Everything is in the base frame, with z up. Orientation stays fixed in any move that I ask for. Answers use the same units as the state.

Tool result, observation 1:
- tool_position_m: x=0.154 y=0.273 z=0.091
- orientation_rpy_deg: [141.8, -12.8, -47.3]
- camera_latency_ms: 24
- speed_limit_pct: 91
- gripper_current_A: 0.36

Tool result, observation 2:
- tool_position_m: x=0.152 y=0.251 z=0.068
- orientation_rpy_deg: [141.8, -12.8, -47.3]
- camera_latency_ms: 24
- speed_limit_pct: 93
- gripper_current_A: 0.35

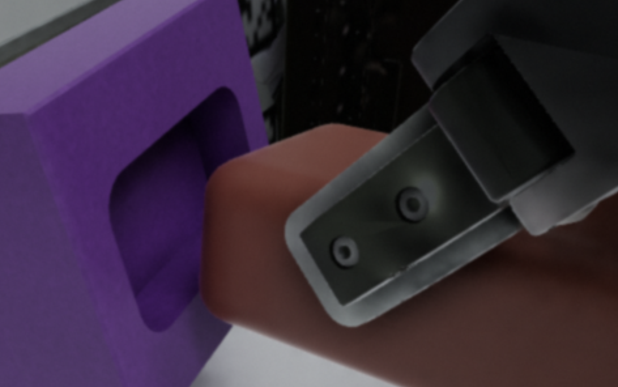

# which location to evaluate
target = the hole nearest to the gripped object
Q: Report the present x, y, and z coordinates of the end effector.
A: x=0.152 y=0.251 z=0.068
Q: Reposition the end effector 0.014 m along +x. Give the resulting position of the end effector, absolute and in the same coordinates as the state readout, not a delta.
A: x=0.166 y=0.251 z=0.068
